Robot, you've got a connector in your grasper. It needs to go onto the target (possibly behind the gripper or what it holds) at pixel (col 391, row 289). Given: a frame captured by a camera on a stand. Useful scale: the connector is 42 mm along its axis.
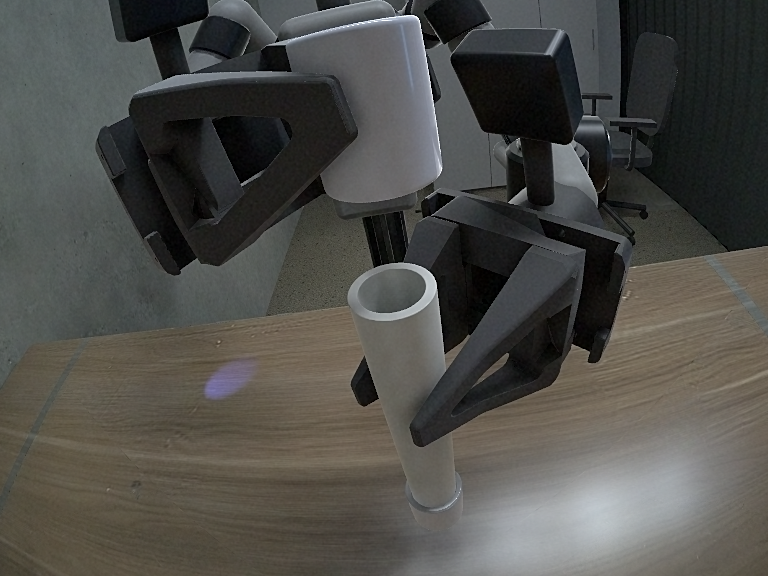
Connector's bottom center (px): [383, 176]
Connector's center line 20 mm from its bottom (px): [368, 108]
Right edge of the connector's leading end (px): [441, 165]
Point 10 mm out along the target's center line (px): [385, 260]
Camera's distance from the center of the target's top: 11.1 cm
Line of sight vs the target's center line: 51.9 deg
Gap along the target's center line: 28.0 mm
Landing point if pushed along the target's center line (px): [398, 258]
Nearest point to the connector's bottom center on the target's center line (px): [372, 201]
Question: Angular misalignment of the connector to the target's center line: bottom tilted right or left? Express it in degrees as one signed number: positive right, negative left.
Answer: 0.6
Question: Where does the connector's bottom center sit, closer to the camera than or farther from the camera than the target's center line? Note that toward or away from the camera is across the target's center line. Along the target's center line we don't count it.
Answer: Farther
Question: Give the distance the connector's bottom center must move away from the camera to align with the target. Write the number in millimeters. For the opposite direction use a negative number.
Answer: -14.5
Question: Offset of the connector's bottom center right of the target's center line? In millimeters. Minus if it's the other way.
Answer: 4.0
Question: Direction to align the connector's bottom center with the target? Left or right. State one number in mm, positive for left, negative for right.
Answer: 4.0
